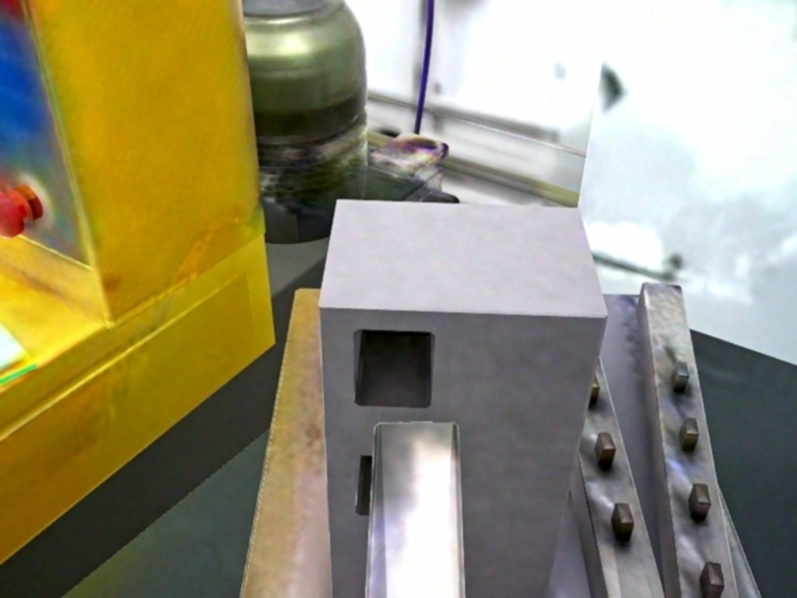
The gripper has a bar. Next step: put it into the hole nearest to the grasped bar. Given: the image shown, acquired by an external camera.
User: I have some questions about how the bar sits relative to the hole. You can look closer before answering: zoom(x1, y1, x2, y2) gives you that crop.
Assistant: zoom(150, 168, 580, 598)
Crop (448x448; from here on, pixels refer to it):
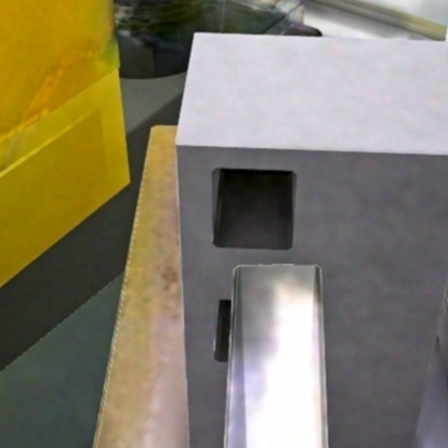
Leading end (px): x=278, y=296
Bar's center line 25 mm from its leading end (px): x=278, y=416
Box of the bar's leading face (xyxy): [233, 260, 321, 328]
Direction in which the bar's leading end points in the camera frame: [0.02, -0.68, 0.73]
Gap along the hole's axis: 24.7 mm
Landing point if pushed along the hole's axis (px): x=280, y=209
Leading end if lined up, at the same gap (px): x=248, y=296
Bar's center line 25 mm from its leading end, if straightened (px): x=276, y=407

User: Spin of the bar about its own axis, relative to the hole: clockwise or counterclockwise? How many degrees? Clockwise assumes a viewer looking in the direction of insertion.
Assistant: Counterclockwise, 4°

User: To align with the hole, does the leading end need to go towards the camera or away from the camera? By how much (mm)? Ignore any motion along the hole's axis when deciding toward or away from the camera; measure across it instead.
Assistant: Away, 0.5 mm

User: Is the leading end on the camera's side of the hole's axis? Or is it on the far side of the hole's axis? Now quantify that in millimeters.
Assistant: Camera's side, 0.5 mm

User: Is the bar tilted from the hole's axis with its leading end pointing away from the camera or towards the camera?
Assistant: Towards

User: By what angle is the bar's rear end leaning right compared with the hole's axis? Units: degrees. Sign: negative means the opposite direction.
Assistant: 1
